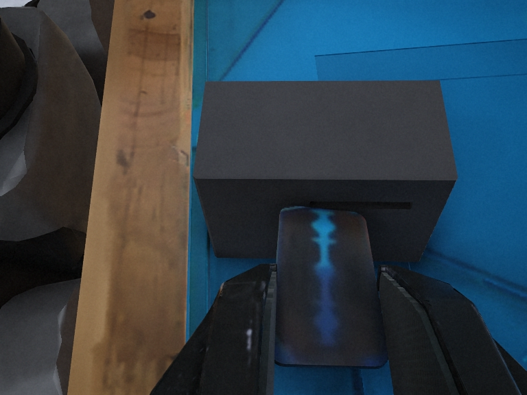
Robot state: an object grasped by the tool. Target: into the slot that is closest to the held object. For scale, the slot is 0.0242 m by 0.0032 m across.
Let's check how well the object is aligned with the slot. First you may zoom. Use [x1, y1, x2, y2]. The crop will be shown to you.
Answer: [210, 105, 500, 395]
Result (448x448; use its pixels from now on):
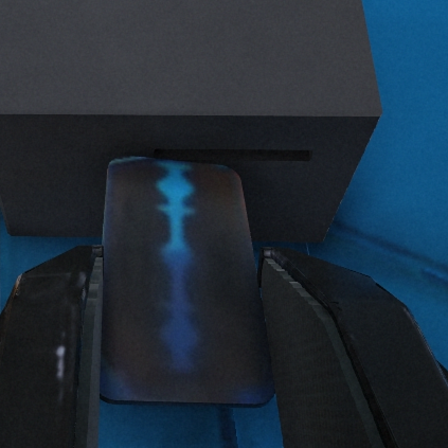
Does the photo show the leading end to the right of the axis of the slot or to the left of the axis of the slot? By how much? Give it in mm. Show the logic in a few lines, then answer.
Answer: Leading end at (174, 161), slot at (232, 154)
Gap along the axis ≈ 1.0 mm
Pushed straight in, it lands at (174, 155)
Its miss has a component of 58.1 px left
Scale that way ≈ 6.53 px/mm
Offset = 58.1 / 6.53 = 8.9 mm
Answer: 8.9 mm left
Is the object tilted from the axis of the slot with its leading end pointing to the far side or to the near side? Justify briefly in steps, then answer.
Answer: If it were straight, the object would be seen about 59° from end-on
It's seen about 46° from end-on
Its tail end leans 59 - 46 = 13° to the near side, so its leading end points to the far side
Answer: Far side
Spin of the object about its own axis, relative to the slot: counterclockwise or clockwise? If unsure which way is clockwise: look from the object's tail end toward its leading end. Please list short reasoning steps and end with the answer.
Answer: Across its leading end, its midline runs from (111, 154) to (236, 168)
Matched to the slot, that would run from (111, 160) to (237, 162)
So it's rolled about 8° clockwise
Answer: Clockwise
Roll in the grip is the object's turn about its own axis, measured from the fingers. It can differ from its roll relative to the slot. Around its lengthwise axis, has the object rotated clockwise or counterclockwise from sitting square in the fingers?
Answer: Clockwise
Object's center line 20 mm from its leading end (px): (177, 265)
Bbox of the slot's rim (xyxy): [153, 148, 313, 161]
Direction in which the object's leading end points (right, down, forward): [0.06, -0.70, 0.71]
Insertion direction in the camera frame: [0.04, -0.85, 0.53]
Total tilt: 13 degrees
